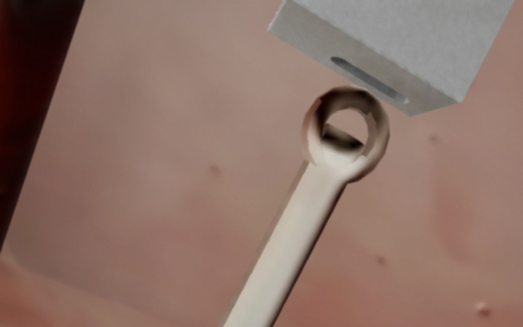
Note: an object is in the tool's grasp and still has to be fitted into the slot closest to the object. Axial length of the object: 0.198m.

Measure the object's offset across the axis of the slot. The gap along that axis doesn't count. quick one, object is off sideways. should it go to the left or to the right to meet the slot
to the left

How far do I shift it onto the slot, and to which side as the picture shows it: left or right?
0.9 mm to the left

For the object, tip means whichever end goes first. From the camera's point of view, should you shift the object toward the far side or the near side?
The far side

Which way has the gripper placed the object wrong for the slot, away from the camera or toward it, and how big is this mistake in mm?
Toward the camera, 20.3 mm.

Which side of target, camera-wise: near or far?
Near.
